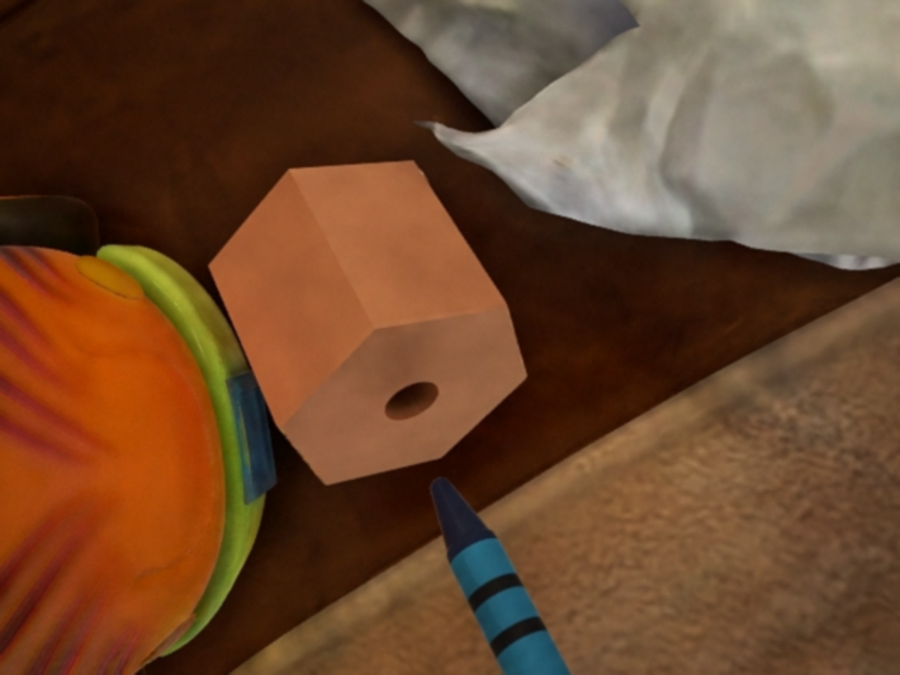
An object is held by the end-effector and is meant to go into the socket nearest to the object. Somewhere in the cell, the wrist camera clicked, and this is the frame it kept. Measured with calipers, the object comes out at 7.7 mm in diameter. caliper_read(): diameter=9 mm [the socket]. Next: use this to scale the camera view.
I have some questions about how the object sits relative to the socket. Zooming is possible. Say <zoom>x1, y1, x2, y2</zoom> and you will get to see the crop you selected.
<zoom>250, 275, 650, 675</zoom>
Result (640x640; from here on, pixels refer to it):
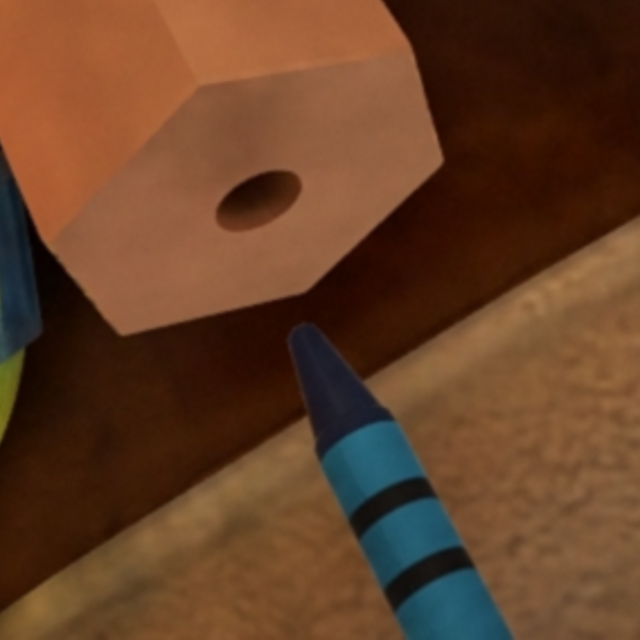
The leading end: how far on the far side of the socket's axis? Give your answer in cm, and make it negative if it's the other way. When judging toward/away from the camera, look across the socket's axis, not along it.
0.02
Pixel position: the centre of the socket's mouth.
[258, 201]
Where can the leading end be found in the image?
[299, 328]
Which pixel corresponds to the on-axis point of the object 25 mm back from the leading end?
[428, 578]
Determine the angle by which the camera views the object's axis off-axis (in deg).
64.8°
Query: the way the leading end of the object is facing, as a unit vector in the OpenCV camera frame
[-0.43, -0.73, 0.53]
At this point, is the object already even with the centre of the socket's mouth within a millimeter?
no
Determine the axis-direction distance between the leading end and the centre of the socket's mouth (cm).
1.36 cm
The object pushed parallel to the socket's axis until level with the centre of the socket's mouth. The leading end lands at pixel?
[238, 213]
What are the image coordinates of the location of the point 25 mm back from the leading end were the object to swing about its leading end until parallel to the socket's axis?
[428, 575]
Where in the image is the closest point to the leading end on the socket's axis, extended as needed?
[320, 316]
